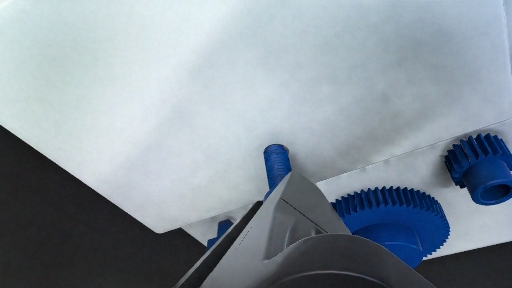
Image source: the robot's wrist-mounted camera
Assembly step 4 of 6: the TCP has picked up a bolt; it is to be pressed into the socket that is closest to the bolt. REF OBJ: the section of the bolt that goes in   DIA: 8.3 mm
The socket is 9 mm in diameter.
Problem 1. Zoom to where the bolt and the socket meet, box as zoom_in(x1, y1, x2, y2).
zoom_in(220, 120, 320, 220)
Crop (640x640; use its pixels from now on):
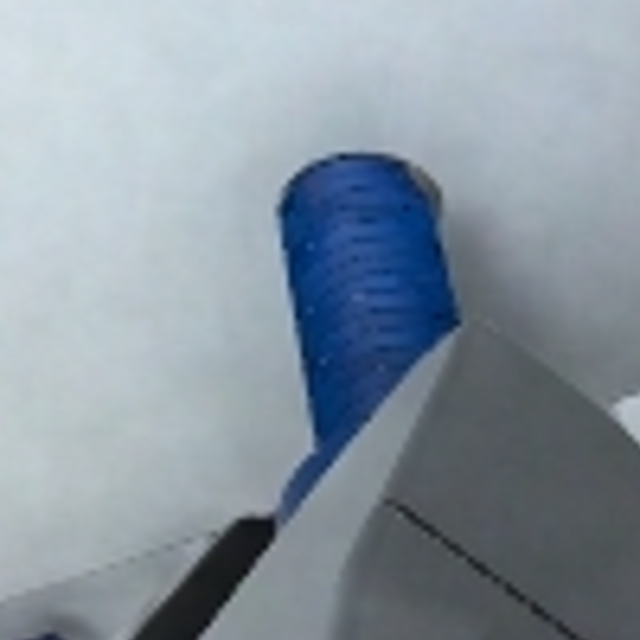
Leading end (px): (355, 215)
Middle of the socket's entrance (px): (360, 212)
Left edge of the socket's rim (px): (279, 213)
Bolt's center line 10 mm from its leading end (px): (380, 346)
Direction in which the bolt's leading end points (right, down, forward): [-0.09, -0.64, 0.76]
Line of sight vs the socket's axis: 47°
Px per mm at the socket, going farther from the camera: 12.3
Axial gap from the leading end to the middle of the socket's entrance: 3.5 mm
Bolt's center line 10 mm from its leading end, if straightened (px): (358, 360)
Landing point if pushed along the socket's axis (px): (354, 169)
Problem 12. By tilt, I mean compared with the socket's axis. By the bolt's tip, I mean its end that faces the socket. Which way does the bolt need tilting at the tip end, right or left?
Right
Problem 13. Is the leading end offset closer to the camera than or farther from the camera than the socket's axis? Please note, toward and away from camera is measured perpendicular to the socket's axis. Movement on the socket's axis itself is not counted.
Closer
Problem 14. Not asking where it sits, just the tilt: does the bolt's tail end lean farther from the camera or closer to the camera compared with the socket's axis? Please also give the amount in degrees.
Closer, 5°
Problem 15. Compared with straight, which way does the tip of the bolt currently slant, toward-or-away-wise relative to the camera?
Away from the camera
